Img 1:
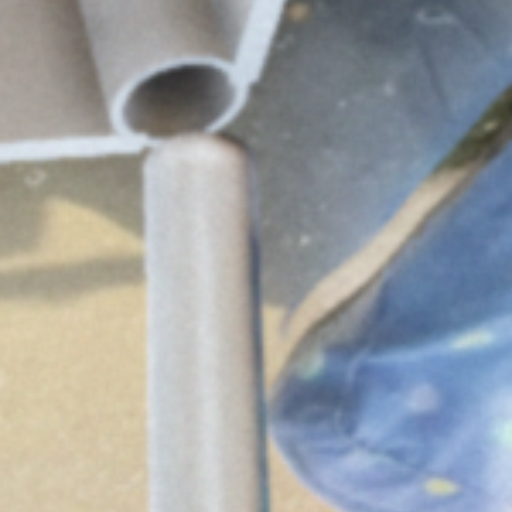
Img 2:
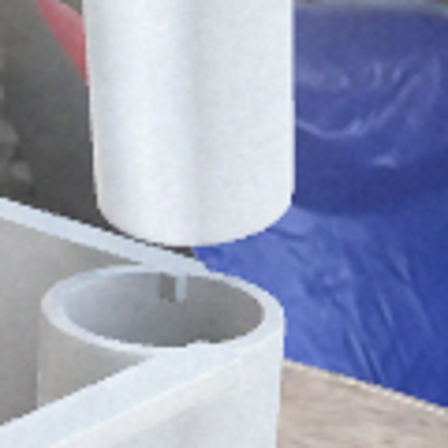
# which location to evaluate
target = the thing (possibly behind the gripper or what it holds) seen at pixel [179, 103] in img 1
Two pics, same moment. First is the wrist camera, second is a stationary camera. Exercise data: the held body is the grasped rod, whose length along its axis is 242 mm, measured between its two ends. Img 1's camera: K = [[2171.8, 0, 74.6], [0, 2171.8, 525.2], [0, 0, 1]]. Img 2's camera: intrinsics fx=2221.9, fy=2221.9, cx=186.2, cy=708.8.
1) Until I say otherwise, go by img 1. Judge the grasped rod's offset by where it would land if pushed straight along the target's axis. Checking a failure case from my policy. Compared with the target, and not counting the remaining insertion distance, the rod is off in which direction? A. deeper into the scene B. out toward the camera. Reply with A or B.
A
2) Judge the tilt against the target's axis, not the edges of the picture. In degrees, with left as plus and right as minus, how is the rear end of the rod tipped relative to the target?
+12°
